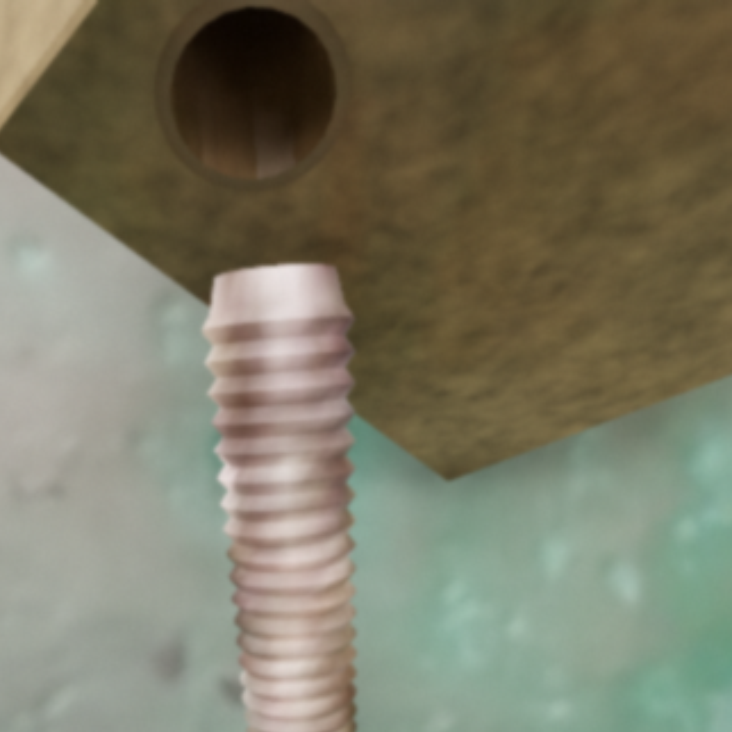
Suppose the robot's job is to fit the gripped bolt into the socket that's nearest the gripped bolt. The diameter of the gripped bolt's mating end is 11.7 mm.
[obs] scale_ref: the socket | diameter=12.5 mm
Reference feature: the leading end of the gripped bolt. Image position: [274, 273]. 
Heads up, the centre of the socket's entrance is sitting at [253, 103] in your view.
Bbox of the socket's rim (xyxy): [170, 6, 336, 179]
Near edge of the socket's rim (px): [245, 7]
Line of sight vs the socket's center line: 48 degrees
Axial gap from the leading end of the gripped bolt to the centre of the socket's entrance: 14 mm
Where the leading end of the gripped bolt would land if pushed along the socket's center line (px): [257, 52]

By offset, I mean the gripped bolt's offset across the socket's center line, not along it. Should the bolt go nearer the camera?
No

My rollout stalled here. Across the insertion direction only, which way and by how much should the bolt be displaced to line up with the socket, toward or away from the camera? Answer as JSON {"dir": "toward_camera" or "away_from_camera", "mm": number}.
{"dir": "away_from_camera", "mm": 3}

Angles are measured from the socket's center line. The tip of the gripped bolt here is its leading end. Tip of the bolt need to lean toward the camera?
No
